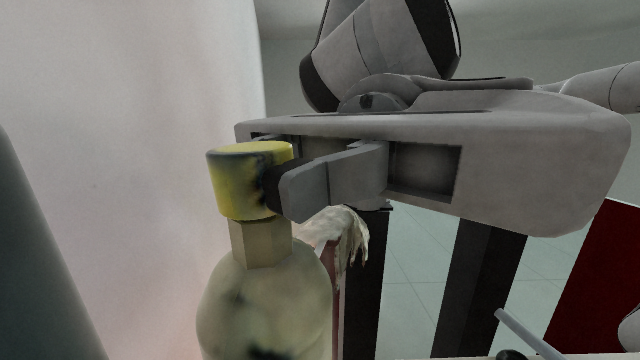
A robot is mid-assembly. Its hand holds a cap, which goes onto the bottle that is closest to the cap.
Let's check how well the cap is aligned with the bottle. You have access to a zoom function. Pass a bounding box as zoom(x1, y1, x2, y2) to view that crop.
zoom(230, 90, 380, 240)
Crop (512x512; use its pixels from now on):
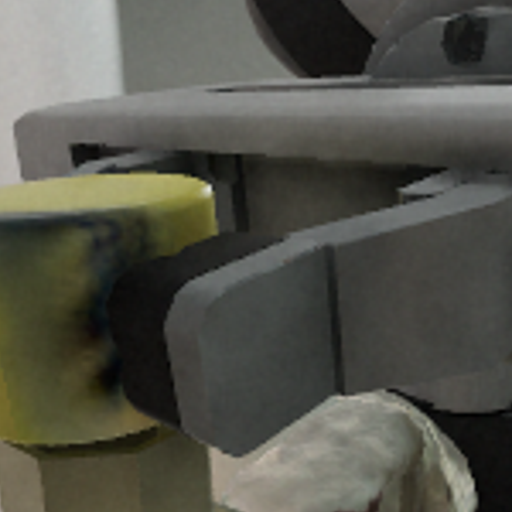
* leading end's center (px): (103, 381)
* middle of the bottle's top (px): (106, 408)
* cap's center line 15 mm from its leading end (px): (84, 272)
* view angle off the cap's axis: 66°
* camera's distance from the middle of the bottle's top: 9.2 cm
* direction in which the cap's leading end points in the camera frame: [0.05, 0.94, 0.33]
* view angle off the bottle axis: 66°
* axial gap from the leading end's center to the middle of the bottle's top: 4 mm
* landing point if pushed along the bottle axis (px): (105, 407)
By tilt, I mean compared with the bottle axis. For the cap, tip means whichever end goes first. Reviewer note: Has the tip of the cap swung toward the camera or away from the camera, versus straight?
The tip has swung 2° away from the camera.
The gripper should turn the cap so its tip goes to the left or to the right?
So the tip goes to the left.
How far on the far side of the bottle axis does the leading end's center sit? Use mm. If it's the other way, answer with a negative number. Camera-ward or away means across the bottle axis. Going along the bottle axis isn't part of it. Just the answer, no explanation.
0
